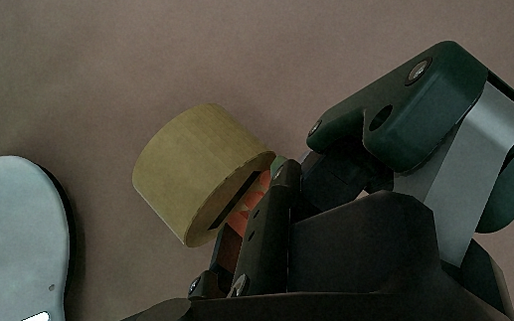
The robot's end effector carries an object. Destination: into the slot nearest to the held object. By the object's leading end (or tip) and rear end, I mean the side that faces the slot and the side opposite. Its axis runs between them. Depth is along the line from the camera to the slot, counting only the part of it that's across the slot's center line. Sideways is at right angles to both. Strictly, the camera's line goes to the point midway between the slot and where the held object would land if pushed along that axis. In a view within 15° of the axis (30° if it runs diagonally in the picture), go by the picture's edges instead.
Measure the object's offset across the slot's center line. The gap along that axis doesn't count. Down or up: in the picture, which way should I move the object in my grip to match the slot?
down
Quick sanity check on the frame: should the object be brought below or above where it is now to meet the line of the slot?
Below
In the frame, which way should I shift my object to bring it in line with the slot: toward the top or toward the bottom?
bottom
